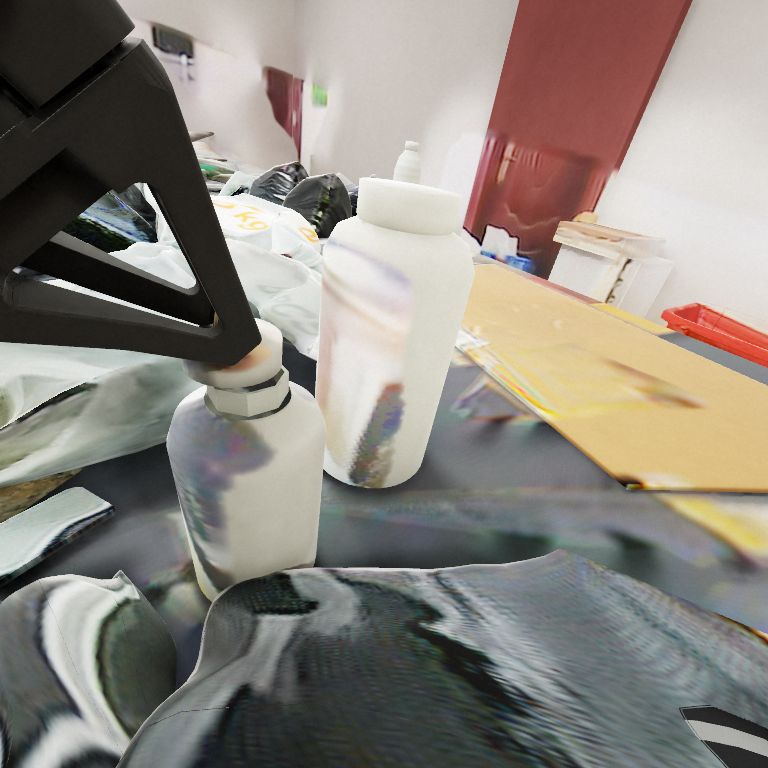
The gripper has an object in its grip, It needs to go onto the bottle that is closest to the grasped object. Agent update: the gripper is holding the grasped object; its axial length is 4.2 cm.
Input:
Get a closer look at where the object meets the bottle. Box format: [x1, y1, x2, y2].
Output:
[130, 270, 320, 460]
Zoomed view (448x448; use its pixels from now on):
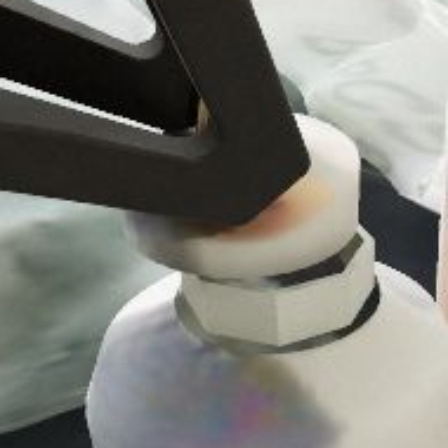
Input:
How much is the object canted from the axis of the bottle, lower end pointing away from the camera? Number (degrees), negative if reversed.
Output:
0
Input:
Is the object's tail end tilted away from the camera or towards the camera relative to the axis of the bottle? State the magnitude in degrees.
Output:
0°
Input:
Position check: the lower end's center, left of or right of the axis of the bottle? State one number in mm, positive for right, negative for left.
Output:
-4.9
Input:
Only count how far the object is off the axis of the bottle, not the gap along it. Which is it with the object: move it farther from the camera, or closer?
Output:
Move it closer to the camera, 4.2 mm.
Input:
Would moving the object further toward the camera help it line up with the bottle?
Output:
Yes
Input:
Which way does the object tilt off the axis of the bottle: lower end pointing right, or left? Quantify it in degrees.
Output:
left, 1°
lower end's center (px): (246, 220)
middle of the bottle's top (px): (278, 241)
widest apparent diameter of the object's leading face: 234 px
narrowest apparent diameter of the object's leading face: 112 px
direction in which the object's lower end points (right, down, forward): [-0.17, 0.83, 0.54]
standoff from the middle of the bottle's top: 1.8 mm
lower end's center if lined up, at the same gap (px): (277, 232)
